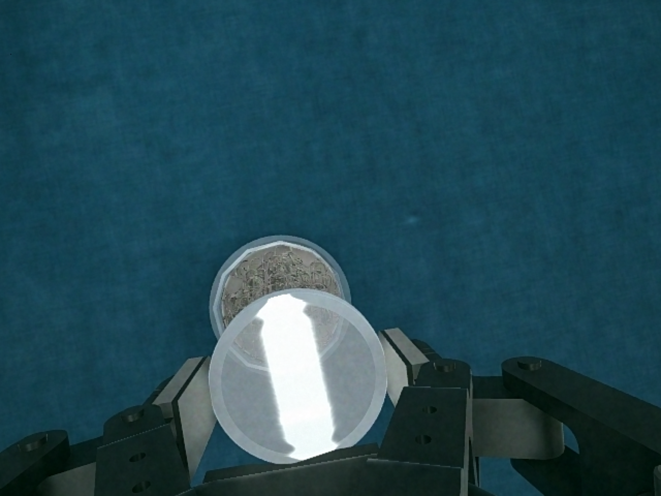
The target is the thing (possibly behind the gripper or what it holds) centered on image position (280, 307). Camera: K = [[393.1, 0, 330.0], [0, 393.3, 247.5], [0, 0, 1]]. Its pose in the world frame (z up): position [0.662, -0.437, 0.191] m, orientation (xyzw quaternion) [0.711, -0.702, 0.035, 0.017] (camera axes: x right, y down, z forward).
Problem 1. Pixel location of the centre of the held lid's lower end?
[299, 372]
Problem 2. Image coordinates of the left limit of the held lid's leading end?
[212, 375]
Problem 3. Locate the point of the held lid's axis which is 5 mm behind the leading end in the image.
[299, 378]
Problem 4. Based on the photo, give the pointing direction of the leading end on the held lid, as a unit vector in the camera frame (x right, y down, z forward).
[-0.09, -0.08, 0.99]
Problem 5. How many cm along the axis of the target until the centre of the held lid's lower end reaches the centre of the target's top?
Unclear when looking along the axis: probably 1.4 to 3.1 cm. A look from the side would help.
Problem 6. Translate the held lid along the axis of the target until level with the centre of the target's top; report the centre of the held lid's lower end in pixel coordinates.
[299, 357]
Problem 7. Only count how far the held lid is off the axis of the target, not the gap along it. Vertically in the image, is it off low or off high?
Low
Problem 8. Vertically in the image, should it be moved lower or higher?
Higher
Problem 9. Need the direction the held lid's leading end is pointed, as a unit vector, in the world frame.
[0.10, 0.02, -0.99]
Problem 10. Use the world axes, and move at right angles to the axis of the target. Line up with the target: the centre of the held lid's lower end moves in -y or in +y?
+y
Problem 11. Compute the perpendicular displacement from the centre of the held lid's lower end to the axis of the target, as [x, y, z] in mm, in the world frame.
[20.3, 8.0, 0.0]
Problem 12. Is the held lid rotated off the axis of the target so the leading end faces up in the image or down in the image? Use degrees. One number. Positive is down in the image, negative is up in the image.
-6
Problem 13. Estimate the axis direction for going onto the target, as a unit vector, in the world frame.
[0.00, 0.00, -1.00]
